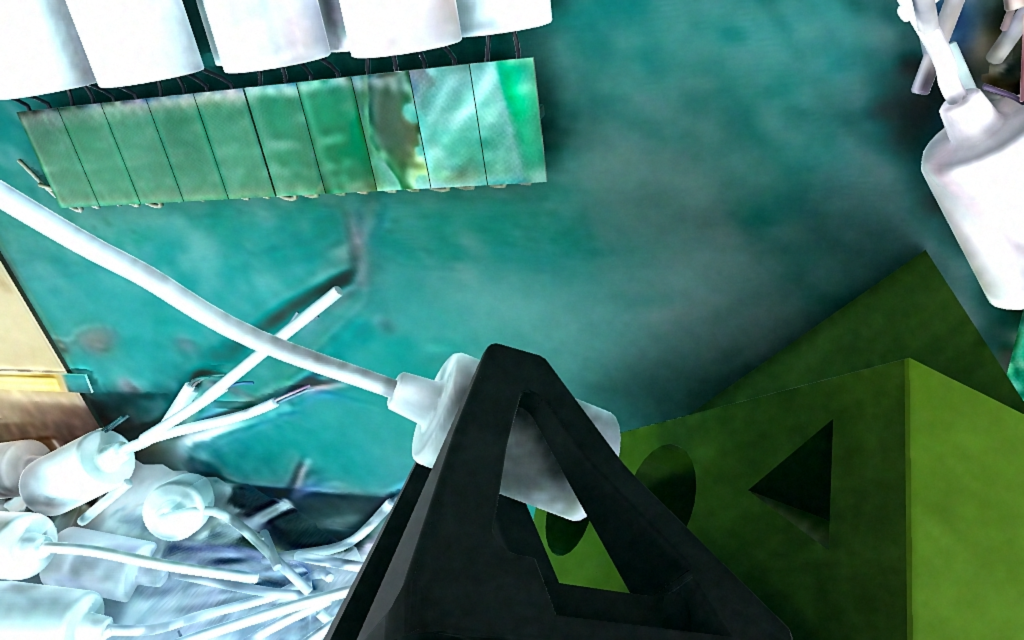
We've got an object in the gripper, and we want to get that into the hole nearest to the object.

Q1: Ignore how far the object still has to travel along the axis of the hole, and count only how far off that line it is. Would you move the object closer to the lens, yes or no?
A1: Yes
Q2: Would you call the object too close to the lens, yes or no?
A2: No
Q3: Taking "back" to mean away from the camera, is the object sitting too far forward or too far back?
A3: too far back
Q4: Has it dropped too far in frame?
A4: No
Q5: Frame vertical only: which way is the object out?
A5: Toward the top
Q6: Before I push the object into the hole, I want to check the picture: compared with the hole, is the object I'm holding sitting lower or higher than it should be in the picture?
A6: higher
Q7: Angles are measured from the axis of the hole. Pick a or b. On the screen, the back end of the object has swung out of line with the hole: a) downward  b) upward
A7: b
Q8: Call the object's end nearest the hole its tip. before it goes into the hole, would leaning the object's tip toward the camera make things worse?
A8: yes
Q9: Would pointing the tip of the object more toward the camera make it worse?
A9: Yes
